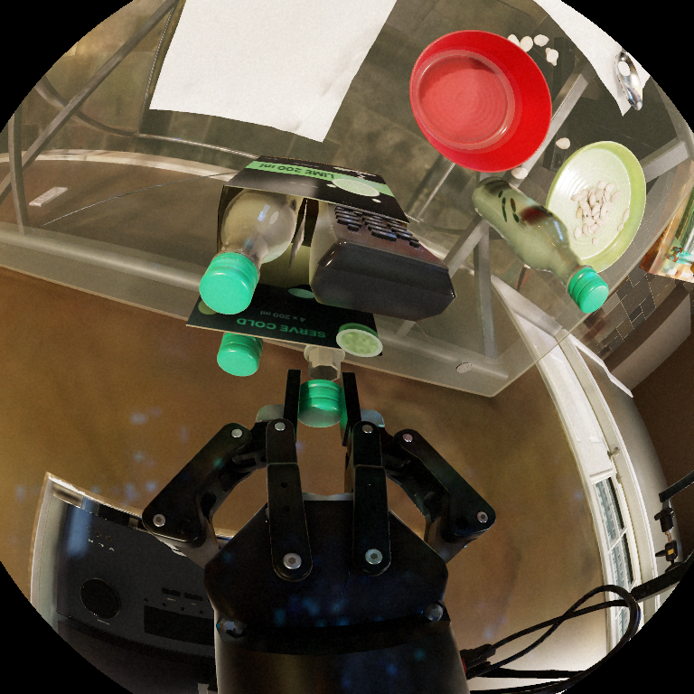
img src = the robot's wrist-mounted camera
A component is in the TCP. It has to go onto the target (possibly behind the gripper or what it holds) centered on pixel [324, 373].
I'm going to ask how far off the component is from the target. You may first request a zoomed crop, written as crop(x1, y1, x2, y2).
crop(270, 330, 370, 430)
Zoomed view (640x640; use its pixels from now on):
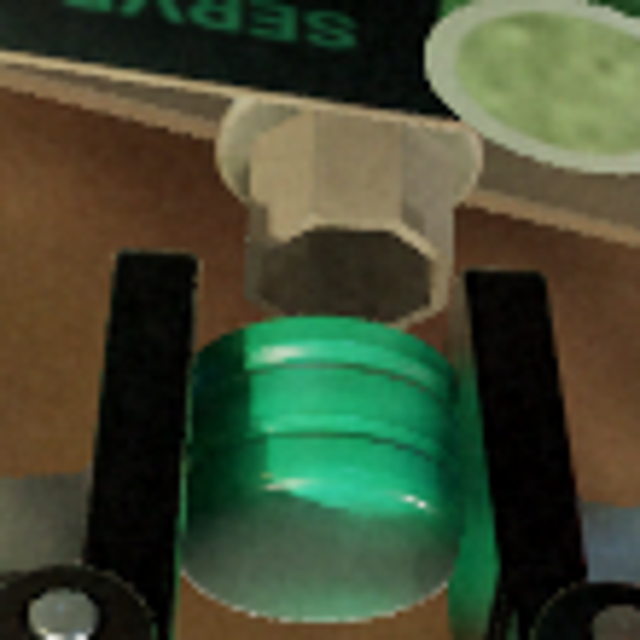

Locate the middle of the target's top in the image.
(347, 280)

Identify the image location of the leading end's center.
(318, 397)

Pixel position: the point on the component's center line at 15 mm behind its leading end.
(319, 545)

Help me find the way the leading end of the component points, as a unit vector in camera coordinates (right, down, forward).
[-0.06, -0.73, 0.68]

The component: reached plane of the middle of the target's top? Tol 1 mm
no

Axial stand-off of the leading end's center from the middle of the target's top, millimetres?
13.6 mm

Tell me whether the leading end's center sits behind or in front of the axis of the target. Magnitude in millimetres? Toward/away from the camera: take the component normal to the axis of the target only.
in front, 1.0 mm

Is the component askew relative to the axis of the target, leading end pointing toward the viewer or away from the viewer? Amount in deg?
away, 2 deg

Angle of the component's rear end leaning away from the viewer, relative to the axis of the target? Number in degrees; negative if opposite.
-2
